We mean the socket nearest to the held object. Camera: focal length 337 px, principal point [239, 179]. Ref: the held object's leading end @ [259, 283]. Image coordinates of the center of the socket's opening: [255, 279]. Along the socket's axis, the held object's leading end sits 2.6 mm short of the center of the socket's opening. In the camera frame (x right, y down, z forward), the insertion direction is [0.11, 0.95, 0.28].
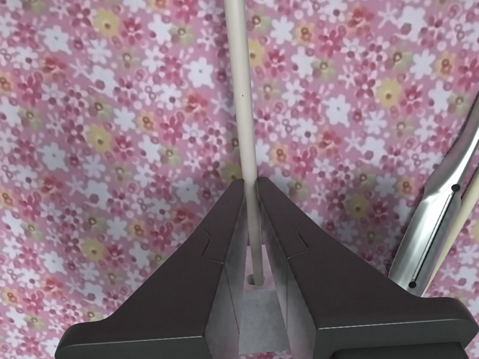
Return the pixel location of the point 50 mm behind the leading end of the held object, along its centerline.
[250, 186]
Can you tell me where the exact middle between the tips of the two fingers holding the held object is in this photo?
[252, 184]
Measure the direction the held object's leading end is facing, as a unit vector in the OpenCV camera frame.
[0.09, 0.88, 0.47]
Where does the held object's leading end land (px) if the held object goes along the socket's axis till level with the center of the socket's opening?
[259, 288]
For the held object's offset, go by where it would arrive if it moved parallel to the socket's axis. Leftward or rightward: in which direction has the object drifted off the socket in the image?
Rightward
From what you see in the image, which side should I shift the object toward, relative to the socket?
The left
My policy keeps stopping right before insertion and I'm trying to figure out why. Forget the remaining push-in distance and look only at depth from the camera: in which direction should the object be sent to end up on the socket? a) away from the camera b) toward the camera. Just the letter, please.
a
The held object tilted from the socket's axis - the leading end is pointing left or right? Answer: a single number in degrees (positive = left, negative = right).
0.9
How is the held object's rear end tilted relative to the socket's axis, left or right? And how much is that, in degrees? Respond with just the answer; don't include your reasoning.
right, 0.9 degrees
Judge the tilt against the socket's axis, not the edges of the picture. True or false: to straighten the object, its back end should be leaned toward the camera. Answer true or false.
false
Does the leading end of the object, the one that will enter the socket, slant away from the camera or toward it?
away
